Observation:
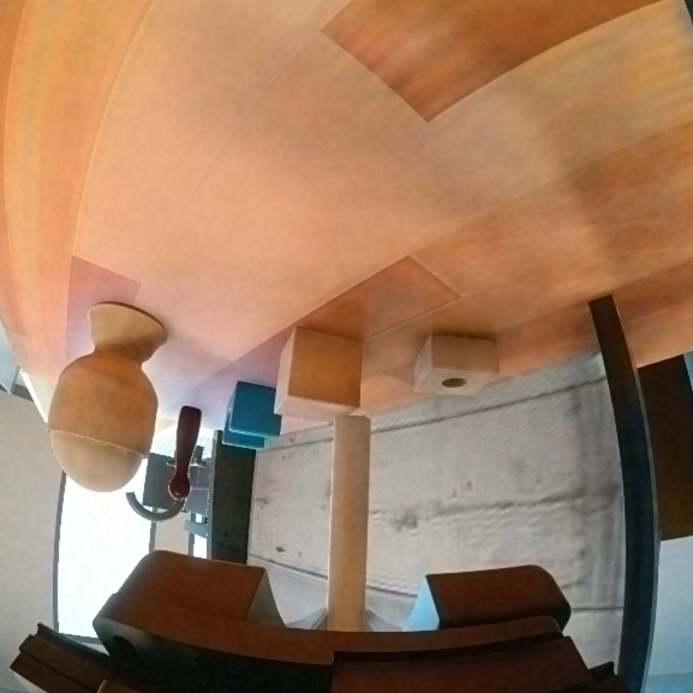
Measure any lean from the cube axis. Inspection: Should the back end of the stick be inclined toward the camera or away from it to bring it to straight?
The back end should be inclined 4° toward the camera.

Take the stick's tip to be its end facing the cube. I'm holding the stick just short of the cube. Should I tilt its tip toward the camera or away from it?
Away from the camera.

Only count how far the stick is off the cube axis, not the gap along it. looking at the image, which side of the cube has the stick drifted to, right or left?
right

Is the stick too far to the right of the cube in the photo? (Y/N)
Y

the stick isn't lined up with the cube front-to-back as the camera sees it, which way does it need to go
forward, toward the camera
